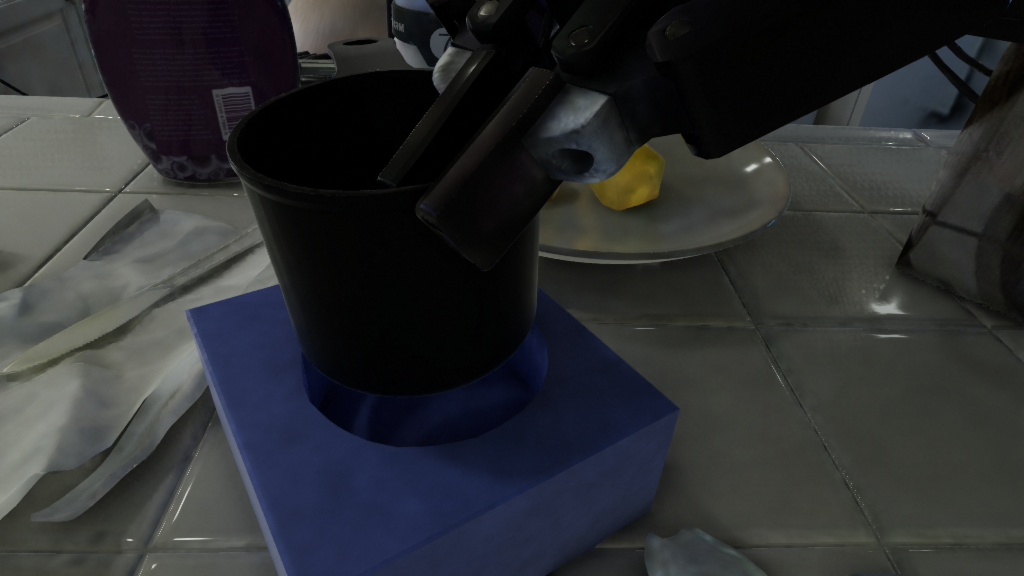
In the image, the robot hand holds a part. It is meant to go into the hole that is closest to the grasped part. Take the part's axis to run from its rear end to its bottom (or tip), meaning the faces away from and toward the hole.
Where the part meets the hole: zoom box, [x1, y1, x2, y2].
[180, 0, 700, 520]
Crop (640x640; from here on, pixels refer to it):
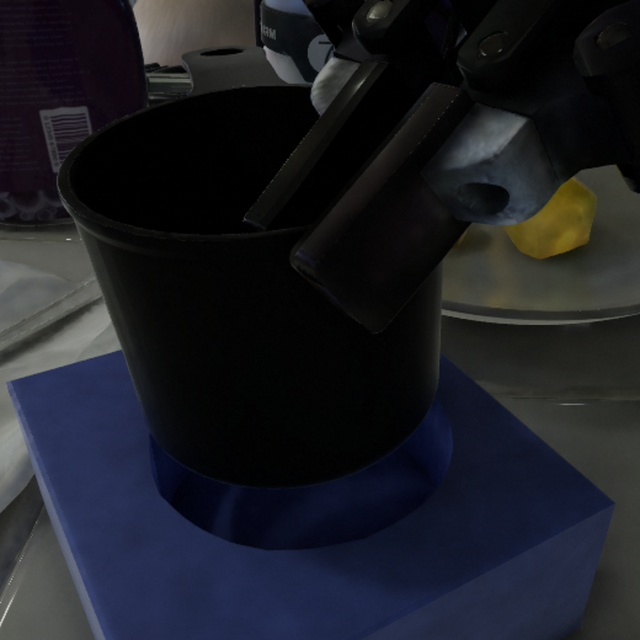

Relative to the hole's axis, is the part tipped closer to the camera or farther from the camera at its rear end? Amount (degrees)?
1° closer

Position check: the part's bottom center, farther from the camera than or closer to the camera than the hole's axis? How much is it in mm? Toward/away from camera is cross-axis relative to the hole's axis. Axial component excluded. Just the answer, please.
5.1 mm farther

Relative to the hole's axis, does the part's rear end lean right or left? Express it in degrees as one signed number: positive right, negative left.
-3

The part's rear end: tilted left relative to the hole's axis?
Yes
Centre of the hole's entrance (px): (302, 432)
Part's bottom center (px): (292, 391)
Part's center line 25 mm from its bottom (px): (281, 305)
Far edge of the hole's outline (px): (298, 346)
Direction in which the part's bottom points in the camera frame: [0.01, 0.80, 0.60]
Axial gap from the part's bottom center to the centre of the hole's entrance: 8.9 mm
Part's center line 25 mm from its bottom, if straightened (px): (288, 304)
